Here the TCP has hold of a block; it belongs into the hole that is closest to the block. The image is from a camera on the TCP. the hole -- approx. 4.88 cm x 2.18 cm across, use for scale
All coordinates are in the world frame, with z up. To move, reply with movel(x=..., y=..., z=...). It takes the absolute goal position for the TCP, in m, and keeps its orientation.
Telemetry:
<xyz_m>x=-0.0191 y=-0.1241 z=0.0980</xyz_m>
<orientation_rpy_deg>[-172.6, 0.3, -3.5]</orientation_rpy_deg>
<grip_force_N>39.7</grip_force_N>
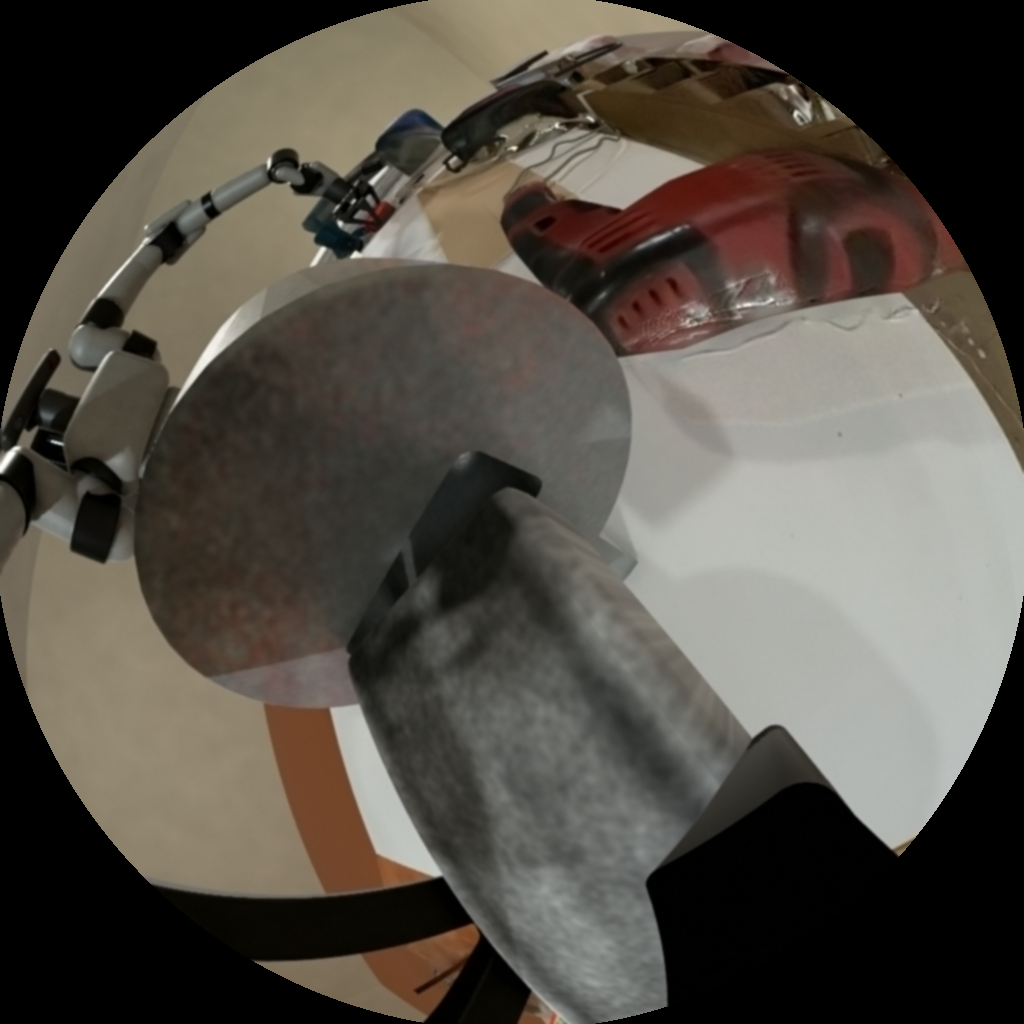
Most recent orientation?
[-172.6, 0.3, -3.5]
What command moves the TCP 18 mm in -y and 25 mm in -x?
movel(x=-0.0441, y=-0.1421, z=0.0980)
